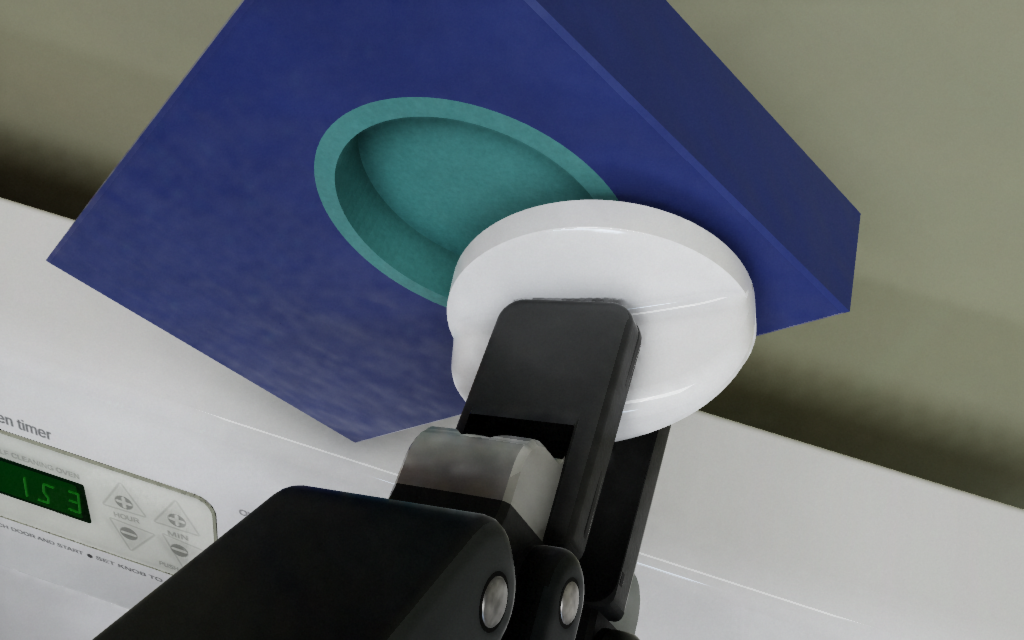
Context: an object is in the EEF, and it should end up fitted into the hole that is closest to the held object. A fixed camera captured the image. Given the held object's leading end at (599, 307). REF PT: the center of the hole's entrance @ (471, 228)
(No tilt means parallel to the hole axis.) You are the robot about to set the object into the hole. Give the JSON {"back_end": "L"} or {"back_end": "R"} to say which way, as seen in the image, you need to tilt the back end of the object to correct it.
{"back_end": "L"}

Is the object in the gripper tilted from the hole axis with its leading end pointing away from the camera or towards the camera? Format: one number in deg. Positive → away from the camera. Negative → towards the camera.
6.4

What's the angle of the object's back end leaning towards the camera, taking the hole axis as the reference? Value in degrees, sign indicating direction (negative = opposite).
6.4

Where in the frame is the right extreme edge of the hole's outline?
(608, 277)

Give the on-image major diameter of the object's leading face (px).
303 px

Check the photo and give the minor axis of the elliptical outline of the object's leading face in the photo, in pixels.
187 px

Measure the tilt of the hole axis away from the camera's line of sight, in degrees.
54.6 degrees

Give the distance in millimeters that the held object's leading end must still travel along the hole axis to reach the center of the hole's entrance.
9.2 mm

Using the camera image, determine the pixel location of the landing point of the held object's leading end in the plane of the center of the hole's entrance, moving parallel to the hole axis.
(612, 265)
